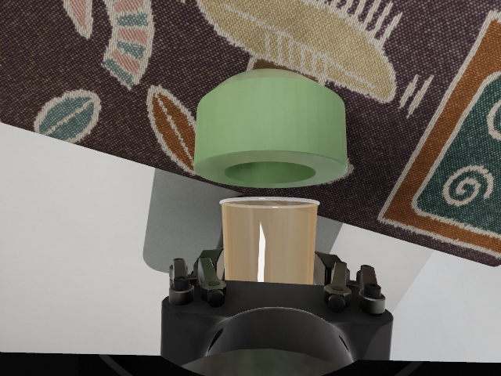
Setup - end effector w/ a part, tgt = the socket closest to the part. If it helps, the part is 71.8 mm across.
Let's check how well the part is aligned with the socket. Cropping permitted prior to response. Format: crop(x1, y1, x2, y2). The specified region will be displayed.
crop(140, 110, 340, 310)
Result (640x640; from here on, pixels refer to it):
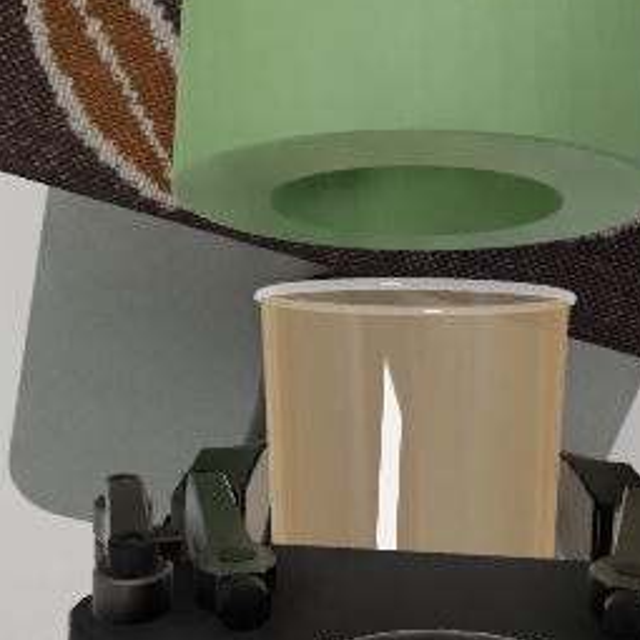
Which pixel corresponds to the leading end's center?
[413, 294]
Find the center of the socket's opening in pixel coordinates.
[414, 205]
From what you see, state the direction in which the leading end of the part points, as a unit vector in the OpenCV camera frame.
[0.02, -0.99, 0.14]
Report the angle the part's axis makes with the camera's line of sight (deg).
84.7
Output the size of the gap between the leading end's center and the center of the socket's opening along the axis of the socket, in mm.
26.4
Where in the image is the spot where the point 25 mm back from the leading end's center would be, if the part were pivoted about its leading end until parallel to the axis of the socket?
[412, 405]
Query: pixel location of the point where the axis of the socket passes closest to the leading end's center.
[413, 308]
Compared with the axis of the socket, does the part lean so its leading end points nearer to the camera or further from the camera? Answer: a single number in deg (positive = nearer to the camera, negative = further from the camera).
3.1
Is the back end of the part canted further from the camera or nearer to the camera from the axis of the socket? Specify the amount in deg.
3.1° further
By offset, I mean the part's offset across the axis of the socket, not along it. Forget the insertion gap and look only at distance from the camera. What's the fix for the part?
Move it away from the camera.
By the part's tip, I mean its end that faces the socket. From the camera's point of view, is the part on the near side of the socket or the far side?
The near side.
